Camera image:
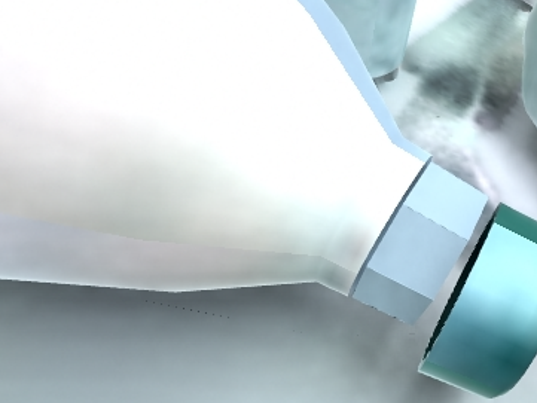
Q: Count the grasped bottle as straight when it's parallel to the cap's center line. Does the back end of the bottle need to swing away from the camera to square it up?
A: Yes
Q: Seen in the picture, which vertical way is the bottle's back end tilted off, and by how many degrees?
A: Up, 3°
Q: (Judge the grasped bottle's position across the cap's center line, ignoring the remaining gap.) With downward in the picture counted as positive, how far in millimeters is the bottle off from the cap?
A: -3.9 mm
